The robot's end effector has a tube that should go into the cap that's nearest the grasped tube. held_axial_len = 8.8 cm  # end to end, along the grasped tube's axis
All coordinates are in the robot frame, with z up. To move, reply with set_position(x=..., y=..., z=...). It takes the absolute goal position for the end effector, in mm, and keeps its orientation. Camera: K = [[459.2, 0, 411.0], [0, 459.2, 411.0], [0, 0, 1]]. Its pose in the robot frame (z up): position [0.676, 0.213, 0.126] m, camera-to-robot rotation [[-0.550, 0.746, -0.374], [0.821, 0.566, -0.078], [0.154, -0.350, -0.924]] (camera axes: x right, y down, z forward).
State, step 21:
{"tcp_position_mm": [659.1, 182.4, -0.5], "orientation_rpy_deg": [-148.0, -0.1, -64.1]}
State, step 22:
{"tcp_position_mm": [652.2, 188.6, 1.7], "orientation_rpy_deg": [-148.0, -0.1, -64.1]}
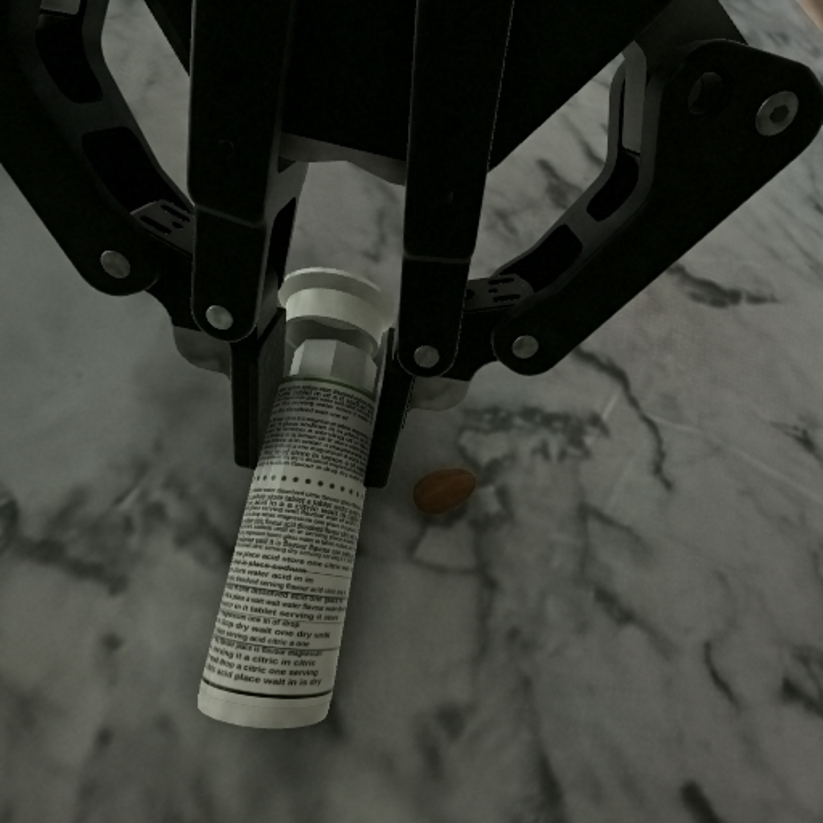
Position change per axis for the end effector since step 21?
[-6.9, 6.2, 2.2]
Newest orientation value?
[-148.0, -0.1, -64.1]
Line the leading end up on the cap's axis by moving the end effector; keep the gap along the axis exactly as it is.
set_position(x=653.4, y=186.2, z=2.1)
